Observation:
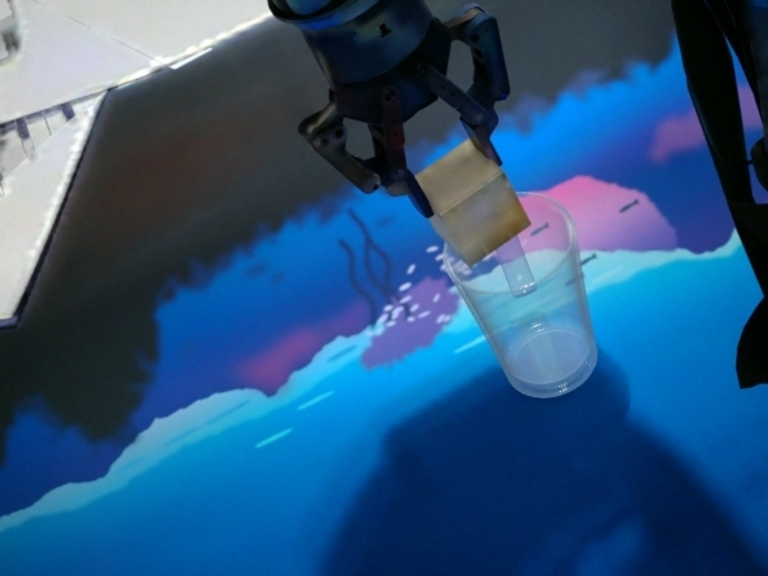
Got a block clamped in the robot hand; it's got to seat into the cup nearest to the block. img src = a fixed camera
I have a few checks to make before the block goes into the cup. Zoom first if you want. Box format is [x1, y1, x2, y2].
[360, 110, 650, 400]
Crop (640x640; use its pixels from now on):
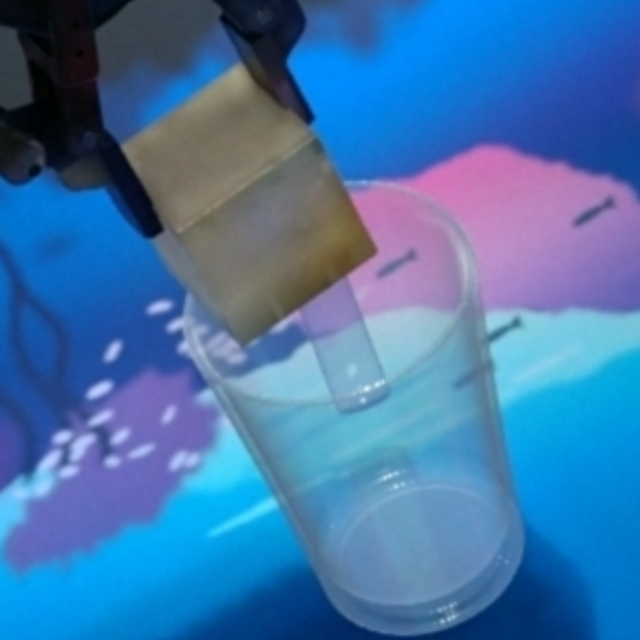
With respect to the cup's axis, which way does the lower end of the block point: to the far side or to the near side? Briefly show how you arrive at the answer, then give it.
If it were straight, the block would be seen about 46° from end-on
It's seen about 51° from end-on
Its top leans 51 - 46 = 5° to the far side, so its lower end points to the near side
So: near side
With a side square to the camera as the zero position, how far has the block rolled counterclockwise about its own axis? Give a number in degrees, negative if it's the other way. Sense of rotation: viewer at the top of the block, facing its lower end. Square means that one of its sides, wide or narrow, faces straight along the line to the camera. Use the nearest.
11
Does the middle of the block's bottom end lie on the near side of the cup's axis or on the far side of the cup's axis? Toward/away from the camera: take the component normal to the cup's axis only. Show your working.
Lower end at (272, 262), cup at (327, 289)
Gap along the axis ≈ 10.5 mm
Pushed straight in, it lands at (281, 286)
Its miss has a component of 19.0 px to the far side
Scale that way ≈ 2.34 px/mm
Offset = 19.0 / 2.34 = 8.1 mm
So: far side
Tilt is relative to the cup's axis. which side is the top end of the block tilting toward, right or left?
left
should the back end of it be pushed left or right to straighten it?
right
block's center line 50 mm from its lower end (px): (209, 145)
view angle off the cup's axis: 45°
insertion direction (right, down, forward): [0.29, 0.65, 0.71]
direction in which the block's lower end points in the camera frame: [0.40, 0.67, 0.62]
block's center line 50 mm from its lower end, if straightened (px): (230, 148)
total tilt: 8°
